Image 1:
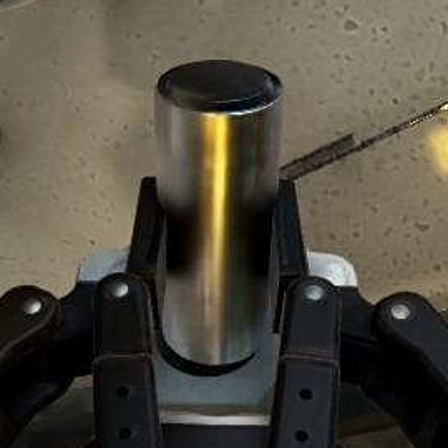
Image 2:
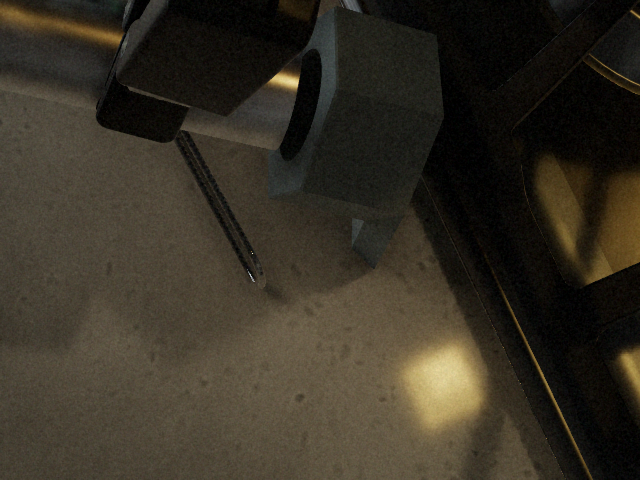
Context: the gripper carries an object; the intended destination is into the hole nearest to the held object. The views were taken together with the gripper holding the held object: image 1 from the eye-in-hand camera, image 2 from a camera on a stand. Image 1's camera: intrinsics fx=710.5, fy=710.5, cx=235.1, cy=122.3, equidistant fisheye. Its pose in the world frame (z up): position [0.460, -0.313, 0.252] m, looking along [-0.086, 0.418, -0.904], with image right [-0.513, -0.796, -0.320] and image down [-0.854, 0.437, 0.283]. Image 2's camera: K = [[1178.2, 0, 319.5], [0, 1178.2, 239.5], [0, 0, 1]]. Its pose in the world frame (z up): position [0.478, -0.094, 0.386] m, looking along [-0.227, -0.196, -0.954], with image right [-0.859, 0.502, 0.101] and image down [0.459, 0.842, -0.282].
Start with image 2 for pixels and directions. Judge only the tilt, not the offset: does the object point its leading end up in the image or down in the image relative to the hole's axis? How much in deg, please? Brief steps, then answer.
Leading end at [287, 95]
50 mm back along its center line: [106, 53]
If it were straight, that would be at [109, 49]
The difference has a component of 4.9 px down in the image
At about 3.8 px/mm, that's 4.9 / 3.8 = 1.3 mm
Its tail end leans asin(1.3 / 50) = 1° that way, so its leading end points up in the image
So: 1° up
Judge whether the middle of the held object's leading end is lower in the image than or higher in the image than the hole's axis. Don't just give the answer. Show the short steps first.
Leading end at [287, 95], hole at [299, 105]
Gap along the axis ≈ 3.8 mm
Pushed straight in, it lands at [299, 99]
Its miss has a component of 5.9 px up in the image
Scale that way ≈ 3.63 px/mm
Offset = 5.9 / 3.63 = 1.6 mm
So: higher
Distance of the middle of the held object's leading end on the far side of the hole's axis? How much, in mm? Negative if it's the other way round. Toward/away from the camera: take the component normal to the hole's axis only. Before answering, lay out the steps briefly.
Image 2: leading end at [287, 95], hole at [299, 105]
Image 1: leading end at [214, 327], hole at [208, 334]
Let g be the gap along the axis, d the offset away from image 2's camera, and s the offset downward in image 2
s ≈ -1.6 mm
In image 2 it looks 4.0 mm out along the axis: 0.96 g + 0.28 d = 4.0
In image 1 it looks 2.0 mm across the axis (right is positive): 0.75 d - 0.66 s = 2.0
Solving: g = 3.8 mm, d = 1.3 mm
So: 1.3
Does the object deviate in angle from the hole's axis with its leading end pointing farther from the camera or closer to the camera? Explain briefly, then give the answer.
Leading end at [287, 95]
50 mm back along its center line: [106, 53]
If it were straight, that would be at [109, 49]
The difference has a component of 2.5 px farther from the camera
At about 0.46 px/mm, that's 2.5 / 0.46 = 5.4 mm
Its tail end leans asin(5.4 / 50) = 6° that way, so its leading end points closer to the camera
So: closer
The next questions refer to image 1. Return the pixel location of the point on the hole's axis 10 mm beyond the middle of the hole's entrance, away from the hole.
[206, 313]
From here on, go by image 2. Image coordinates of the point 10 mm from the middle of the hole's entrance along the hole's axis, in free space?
[265, 96]
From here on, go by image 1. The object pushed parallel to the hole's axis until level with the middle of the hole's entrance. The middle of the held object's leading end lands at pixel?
[215, 335]
